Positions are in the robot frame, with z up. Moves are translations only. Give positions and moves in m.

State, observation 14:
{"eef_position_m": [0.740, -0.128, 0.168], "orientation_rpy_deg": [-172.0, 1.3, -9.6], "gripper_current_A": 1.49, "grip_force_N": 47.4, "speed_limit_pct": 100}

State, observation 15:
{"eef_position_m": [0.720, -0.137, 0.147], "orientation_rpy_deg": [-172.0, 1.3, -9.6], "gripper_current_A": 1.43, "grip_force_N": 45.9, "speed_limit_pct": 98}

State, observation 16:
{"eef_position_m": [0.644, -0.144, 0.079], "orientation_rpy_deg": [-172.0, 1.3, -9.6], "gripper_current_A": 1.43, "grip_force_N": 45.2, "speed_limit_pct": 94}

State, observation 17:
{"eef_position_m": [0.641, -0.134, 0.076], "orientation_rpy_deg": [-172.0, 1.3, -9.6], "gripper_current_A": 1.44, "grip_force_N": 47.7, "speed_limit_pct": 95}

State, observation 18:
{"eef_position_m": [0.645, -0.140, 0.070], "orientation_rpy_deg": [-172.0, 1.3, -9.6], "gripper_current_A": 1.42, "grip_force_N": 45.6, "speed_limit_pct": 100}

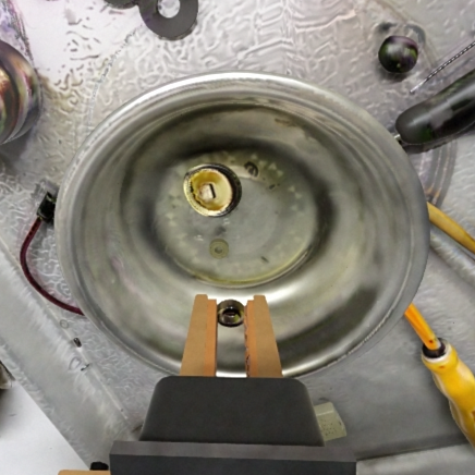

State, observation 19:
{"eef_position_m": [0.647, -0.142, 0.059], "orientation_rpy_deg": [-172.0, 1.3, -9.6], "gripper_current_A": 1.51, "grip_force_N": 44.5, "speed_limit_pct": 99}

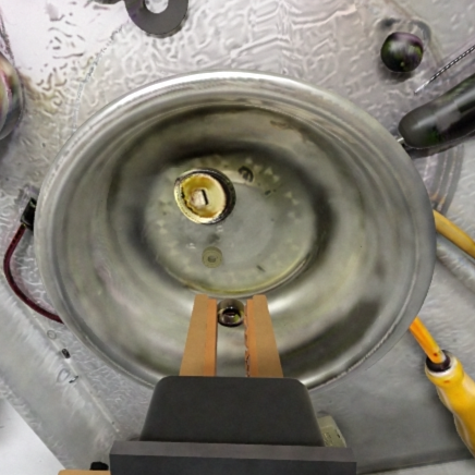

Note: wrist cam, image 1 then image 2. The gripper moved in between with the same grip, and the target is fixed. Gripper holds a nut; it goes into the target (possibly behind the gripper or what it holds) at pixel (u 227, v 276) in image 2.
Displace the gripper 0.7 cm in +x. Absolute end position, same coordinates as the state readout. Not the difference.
[0.654, -0.142, 0.059]

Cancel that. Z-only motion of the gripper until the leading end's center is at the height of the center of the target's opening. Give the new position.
[0.647, -0.142, 0.050]
